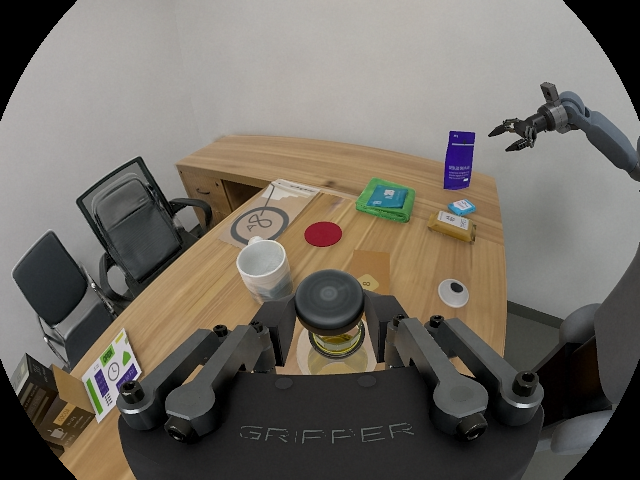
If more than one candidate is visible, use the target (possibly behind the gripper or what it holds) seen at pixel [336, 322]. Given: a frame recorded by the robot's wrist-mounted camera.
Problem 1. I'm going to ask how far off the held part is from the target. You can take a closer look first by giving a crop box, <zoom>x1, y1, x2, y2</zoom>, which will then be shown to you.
<zoom>290, 250, 430, 390</zoom>
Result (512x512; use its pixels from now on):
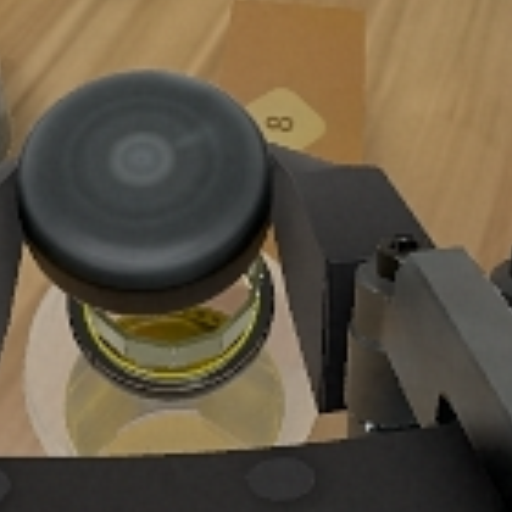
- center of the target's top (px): (171, 264)
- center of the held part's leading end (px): (146, 204)
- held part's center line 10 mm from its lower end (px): (142, 171)
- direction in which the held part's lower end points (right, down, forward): [0.08, 0.74, 0.67]
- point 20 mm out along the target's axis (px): (169, 210)
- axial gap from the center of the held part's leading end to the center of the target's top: 26.3 mm
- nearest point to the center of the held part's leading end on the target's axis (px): (169, 191)
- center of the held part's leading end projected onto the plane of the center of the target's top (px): (151, 276)

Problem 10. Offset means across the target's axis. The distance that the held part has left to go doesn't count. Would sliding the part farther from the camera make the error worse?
No
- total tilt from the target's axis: 0.8 deg
